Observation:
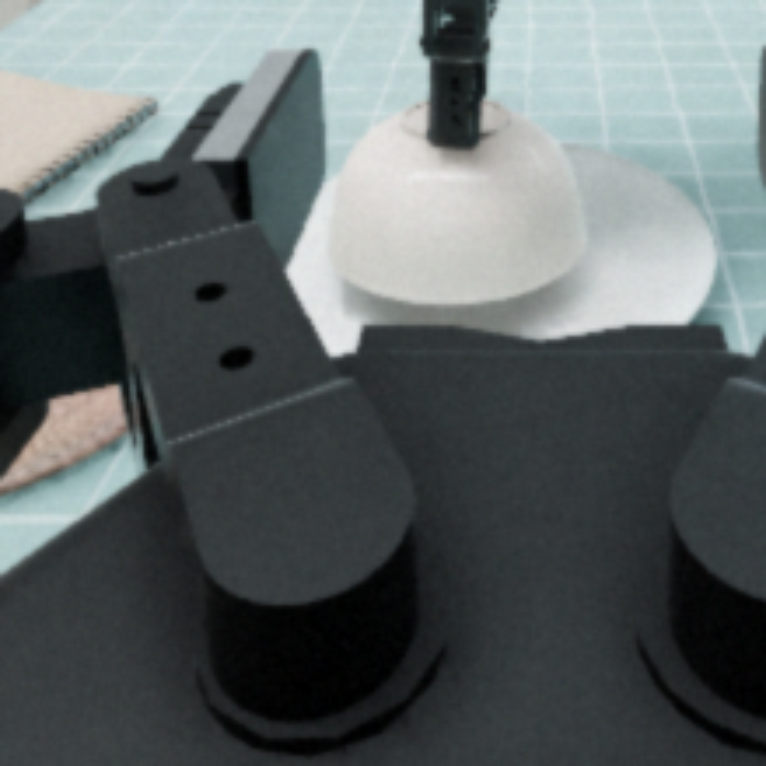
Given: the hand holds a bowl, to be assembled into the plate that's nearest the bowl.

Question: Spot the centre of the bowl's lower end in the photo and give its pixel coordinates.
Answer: [457, 235]

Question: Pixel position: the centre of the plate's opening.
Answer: [493, 240]

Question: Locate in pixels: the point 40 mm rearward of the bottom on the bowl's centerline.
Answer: [455, 151]

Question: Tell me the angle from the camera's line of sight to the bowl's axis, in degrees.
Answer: 63.3°

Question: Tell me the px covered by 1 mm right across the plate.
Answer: 2.1

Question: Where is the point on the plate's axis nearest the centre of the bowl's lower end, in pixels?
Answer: [492, 221]

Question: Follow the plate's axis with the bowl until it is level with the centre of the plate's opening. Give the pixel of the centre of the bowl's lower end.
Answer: [457, 255]

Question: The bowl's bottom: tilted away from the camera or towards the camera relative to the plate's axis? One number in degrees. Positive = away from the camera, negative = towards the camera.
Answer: -4.8

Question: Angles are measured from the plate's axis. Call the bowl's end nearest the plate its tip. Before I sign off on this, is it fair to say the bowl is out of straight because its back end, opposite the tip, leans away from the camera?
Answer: Yes

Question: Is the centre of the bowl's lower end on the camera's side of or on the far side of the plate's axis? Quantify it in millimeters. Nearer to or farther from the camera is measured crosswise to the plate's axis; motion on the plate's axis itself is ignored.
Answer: Unclear from this view: somewhere between 13.0 mm to the camera's side and 1.0 mm to the camera's side. I'd look again from closer, or from another side.

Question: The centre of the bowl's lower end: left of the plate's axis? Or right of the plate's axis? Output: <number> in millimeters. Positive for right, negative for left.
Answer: -16.5

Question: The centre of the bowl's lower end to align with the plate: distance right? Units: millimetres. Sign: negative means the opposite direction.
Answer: 16.5
